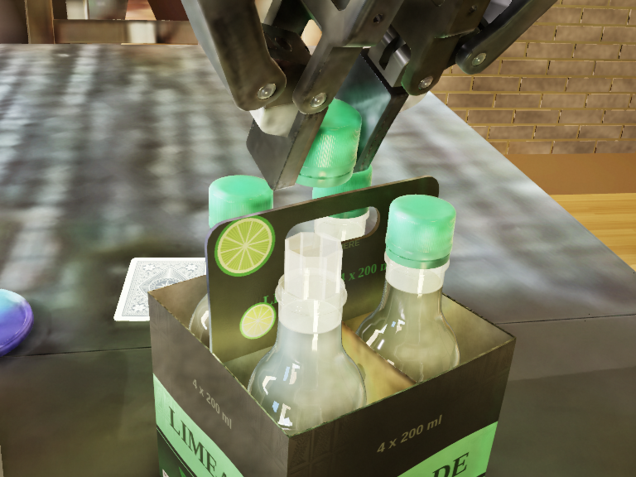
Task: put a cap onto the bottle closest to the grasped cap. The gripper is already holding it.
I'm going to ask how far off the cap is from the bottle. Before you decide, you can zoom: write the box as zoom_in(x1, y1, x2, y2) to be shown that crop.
zoom_in(180, 60, 430, 310)
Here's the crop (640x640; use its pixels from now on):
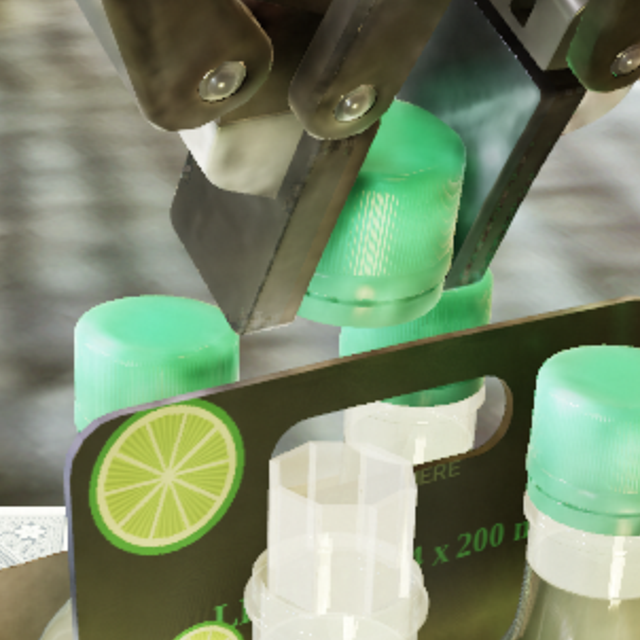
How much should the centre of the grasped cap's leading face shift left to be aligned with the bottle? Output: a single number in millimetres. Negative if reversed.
-0.8
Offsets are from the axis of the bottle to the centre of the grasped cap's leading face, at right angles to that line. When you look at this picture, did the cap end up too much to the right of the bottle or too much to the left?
left
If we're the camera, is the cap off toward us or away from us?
away from us
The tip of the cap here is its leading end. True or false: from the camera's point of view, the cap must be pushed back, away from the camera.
False
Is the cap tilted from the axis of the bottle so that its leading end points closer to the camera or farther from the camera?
Farther
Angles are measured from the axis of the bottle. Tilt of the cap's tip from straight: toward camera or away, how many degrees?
Away, 8°
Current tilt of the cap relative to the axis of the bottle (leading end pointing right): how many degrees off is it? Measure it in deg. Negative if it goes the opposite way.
-5
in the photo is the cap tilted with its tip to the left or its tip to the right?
left
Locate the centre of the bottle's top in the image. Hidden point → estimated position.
[342, 474]
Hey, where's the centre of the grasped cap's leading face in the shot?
[345, 277]
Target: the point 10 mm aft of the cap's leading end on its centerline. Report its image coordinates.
[355, 209]
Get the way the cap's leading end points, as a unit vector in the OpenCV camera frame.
[-0.13, 0.81, 0.57]
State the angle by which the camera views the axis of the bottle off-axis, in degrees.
62
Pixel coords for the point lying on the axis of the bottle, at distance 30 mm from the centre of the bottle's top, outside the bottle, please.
[351, 267]
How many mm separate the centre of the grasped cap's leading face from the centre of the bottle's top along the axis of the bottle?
27.9 mm
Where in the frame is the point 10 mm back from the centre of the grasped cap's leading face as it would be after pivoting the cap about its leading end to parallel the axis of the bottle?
[348, 204]
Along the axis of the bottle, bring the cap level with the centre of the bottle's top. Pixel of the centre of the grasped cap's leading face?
[337, 467]
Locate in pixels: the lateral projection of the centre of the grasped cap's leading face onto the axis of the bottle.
[351, 283]
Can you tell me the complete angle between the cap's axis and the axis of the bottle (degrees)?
9
